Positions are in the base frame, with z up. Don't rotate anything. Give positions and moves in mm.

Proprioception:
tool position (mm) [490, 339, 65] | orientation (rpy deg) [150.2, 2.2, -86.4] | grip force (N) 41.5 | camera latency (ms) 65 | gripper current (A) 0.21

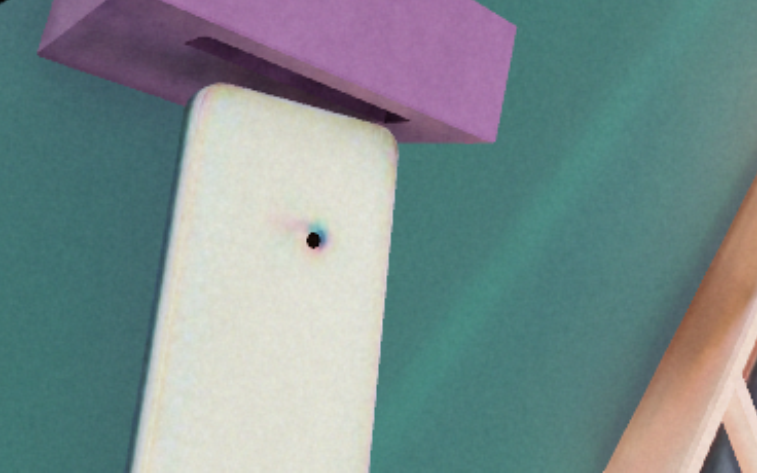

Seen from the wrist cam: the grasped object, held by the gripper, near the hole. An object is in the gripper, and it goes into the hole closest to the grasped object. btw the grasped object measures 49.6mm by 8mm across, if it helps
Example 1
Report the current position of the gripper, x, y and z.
[490, 339, 65]
